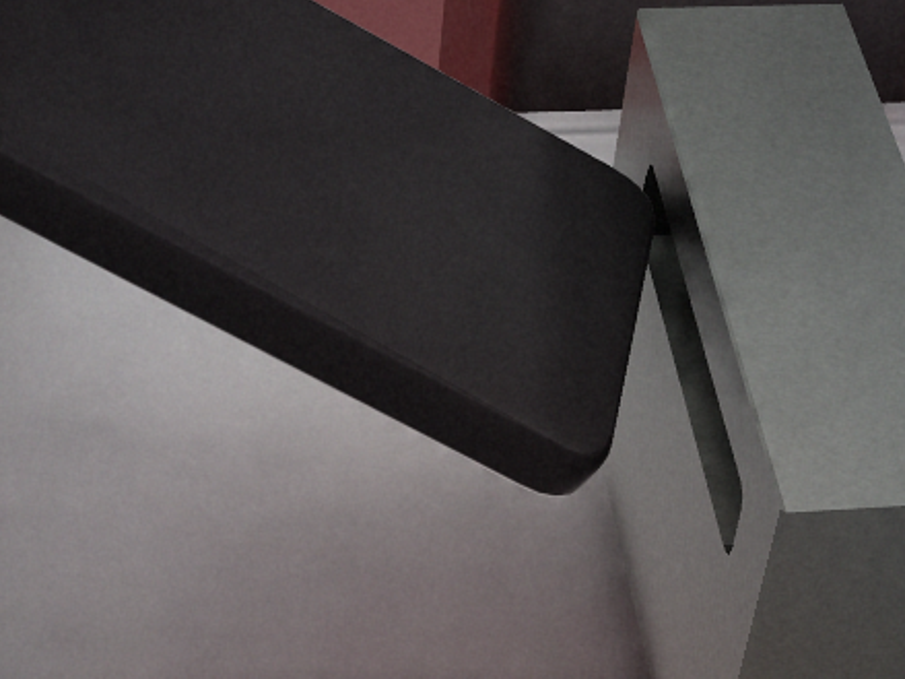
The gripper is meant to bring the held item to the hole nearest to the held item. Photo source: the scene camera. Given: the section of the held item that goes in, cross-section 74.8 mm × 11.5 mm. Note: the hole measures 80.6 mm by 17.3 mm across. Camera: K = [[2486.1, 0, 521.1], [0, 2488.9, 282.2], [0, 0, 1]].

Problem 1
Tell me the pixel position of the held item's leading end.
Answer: x=624, y=346

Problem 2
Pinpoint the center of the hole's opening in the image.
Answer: x=686, y=348

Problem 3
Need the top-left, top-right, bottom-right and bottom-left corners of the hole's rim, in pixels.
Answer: x=649, y=153, x=744, y=495, x=728, y=565, x=637, y=223

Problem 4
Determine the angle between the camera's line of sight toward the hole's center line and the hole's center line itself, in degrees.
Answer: 76°

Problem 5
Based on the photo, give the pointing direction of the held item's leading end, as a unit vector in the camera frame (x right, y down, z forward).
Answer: [0.86, 0.46, 0.22]

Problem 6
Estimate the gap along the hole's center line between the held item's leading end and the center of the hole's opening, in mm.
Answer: 10.8 mm

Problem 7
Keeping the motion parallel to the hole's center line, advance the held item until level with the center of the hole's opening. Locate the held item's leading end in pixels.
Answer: x=686, y=343

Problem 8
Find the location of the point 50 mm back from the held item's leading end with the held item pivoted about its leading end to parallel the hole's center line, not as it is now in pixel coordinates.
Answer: x=330, y=360

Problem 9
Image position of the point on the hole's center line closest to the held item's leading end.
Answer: x=624, y=351

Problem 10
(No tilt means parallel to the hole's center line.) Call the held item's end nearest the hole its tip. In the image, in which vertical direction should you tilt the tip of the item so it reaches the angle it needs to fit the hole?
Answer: Up

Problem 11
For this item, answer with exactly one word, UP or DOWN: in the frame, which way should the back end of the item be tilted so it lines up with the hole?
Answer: DOWN

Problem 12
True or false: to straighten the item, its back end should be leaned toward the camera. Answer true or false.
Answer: false

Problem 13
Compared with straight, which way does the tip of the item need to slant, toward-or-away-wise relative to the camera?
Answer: Toward the camera

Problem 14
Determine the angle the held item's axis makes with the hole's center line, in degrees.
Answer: 30°
